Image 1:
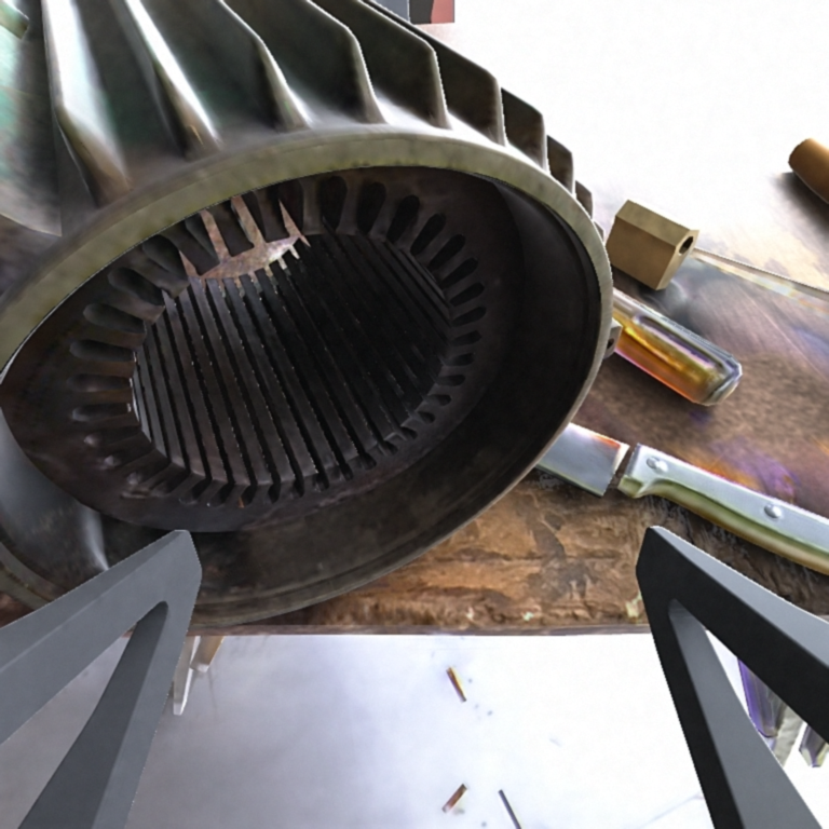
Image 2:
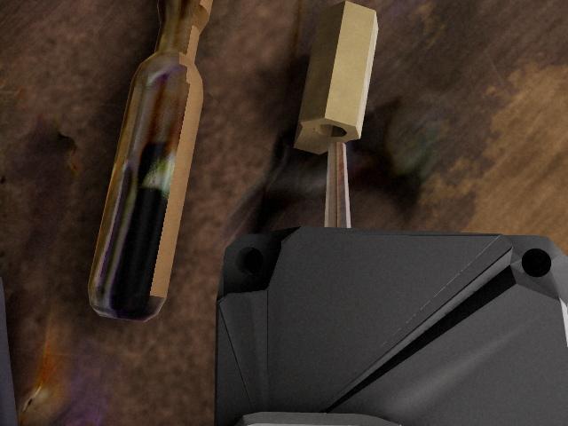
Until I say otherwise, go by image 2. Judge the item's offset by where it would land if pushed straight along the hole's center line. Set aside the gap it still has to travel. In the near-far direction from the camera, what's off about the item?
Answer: It's too far from the camera.

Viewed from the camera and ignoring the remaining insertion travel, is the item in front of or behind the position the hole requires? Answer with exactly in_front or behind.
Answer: behind

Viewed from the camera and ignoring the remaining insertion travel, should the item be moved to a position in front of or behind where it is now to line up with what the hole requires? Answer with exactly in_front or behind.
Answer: in_front

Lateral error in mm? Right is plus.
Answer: 3 mm

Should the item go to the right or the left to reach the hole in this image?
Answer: The left

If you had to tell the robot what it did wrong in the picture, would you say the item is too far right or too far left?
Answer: I'd say it's too far right.

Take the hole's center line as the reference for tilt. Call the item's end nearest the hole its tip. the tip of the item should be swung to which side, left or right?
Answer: right

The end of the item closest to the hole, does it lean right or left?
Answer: It leans left.
